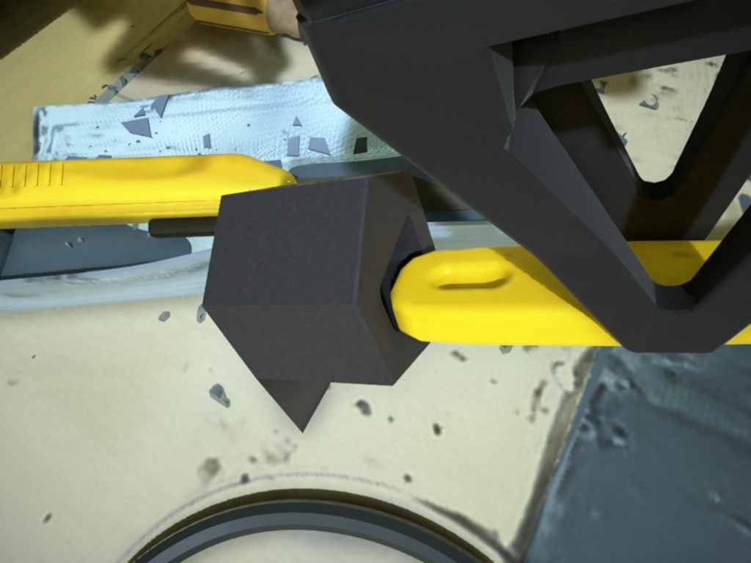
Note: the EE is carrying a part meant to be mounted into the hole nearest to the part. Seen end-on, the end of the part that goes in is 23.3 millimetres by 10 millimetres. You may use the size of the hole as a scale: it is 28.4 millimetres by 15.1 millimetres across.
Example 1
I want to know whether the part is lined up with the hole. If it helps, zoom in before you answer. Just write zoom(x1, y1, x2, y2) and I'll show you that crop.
zoom(270, 130, 560, 420)
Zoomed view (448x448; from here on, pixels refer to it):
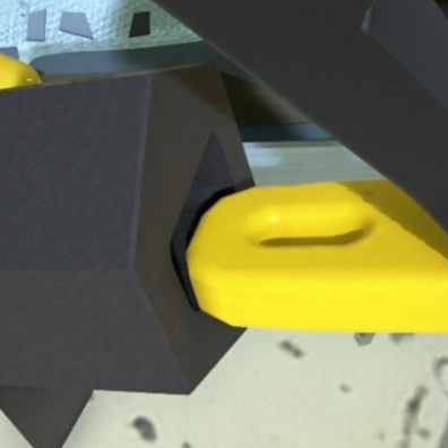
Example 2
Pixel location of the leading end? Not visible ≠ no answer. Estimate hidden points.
(198,253)
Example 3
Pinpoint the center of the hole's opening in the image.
(205,219)
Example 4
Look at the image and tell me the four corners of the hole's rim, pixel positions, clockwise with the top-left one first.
(214,124), (237,194), (196,321), (165,250)
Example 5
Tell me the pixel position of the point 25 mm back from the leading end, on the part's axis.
(367,251)
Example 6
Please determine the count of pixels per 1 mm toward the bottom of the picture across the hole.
6.5
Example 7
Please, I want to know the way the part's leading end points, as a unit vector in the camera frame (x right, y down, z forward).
[-0.91, 0.02, 0.41]
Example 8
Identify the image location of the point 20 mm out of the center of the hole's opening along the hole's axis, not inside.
(334,214)
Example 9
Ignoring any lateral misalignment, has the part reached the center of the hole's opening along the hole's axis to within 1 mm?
yes
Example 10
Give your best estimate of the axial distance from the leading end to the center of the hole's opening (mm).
0 mm
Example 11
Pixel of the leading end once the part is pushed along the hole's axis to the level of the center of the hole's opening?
(195,254)
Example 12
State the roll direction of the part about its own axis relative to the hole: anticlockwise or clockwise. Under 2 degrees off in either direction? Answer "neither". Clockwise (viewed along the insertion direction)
clockwise
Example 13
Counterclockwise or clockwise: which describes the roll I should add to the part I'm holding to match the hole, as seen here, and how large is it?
Counterclockwise, 5.4°.
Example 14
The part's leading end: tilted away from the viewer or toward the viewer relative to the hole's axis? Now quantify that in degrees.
toward, 0.3 degrees
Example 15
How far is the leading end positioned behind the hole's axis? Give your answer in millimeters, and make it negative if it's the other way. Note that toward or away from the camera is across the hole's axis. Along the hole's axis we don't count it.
-5
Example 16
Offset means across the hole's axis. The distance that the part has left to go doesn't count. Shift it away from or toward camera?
Away
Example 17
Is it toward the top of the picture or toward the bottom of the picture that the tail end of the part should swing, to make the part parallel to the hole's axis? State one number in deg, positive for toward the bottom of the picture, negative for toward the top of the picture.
-0.4
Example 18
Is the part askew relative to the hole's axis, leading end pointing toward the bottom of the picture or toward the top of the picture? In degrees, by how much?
up, 0.4 degrees
